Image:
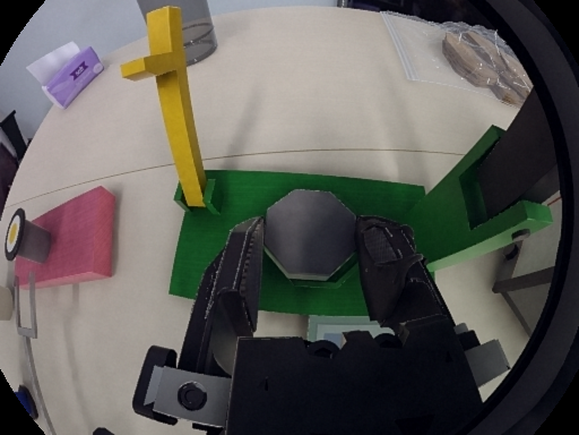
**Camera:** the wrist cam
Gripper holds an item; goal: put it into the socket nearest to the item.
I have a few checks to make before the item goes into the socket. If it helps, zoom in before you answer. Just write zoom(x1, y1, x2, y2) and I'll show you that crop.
zoom(210, 120, 430, 340)
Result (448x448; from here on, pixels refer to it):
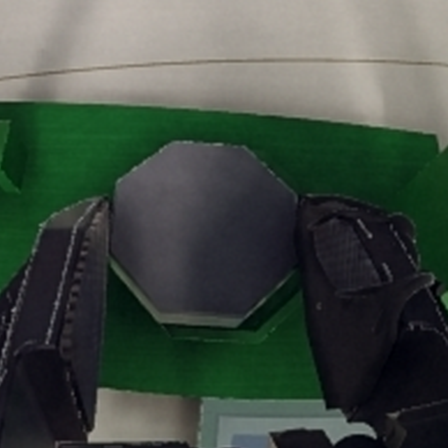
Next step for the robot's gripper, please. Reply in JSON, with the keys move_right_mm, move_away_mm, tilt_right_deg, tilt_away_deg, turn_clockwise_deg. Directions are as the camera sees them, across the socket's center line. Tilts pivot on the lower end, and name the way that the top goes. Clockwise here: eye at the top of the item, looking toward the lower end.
{"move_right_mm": 4.8, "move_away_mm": 3.4, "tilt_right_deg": 0, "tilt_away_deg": -5, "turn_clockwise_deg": 0}
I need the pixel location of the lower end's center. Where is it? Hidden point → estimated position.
(202, 240)
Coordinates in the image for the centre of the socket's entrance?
(221, 238)
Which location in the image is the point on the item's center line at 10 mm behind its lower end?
(205, 224)
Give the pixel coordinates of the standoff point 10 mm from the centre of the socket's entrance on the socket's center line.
(225, 226)
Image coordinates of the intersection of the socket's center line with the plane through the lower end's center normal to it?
(223, 232)
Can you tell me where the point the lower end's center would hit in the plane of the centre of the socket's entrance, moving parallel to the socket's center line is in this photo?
(200, 245)
